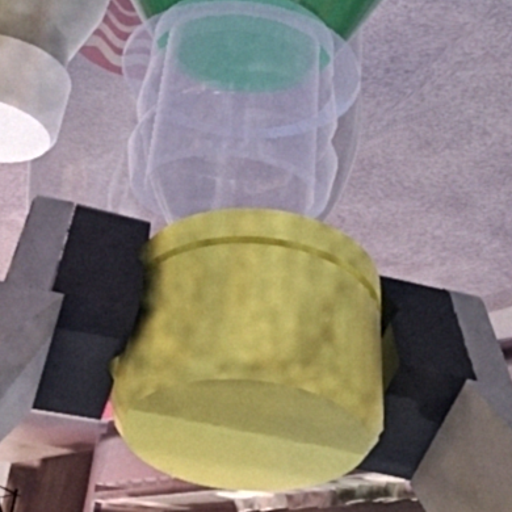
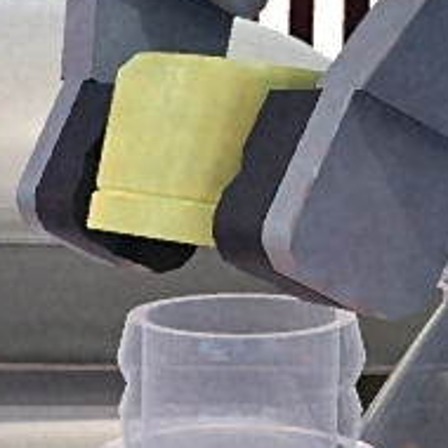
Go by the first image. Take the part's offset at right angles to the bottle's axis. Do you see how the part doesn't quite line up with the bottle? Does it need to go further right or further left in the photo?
It needs to go further left.
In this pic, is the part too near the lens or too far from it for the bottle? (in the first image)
Too far
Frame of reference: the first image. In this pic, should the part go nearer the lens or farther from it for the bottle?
Nearer
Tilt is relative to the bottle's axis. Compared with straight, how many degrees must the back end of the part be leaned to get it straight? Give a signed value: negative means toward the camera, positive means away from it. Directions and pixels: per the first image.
+14°
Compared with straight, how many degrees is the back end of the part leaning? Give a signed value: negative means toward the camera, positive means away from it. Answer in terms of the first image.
-14°
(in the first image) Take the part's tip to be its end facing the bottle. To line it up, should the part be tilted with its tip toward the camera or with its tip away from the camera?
Tilt it 14° with its tip toward the camera.
